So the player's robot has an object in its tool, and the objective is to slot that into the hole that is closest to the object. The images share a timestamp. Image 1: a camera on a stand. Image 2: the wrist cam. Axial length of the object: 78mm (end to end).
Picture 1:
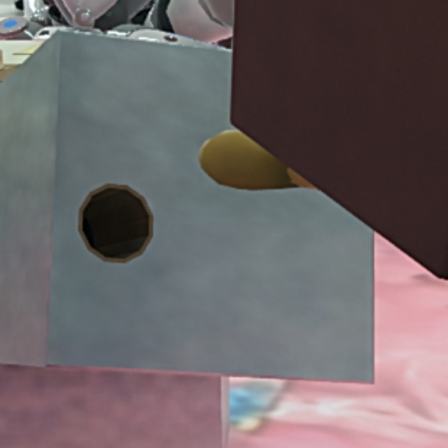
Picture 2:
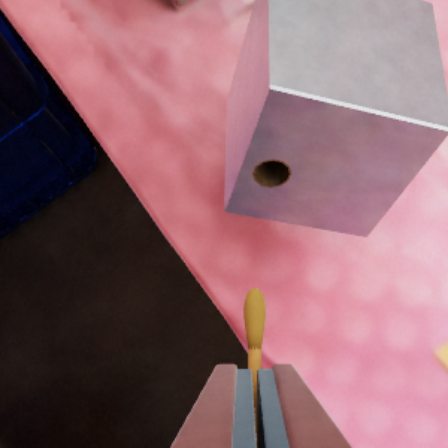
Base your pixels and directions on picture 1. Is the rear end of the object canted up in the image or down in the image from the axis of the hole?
Down

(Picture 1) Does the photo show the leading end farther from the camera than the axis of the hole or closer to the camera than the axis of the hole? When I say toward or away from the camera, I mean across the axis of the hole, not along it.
Closer
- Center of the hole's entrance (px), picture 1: (116, 223)
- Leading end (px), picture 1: (210, 155)
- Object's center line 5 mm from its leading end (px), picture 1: (242, 159)
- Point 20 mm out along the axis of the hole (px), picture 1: (191, 200)
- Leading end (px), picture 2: (254, 288)
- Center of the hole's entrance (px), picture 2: (271, 173)
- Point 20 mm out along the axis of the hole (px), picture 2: (272, 243)
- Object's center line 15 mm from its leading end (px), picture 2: (254, 357)
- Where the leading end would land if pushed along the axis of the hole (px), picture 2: (254, 165)
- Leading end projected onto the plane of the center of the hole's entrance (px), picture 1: (77, 206)

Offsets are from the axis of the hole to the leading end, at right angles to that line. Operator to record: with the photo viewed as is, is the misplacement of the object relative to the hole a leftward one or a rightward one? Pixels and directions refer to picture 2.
Leftward

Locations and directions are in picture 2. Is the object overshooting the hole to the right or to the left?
left

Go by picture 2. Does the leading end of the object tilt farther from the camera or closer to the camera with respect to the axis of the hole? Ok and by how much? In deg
14° closer
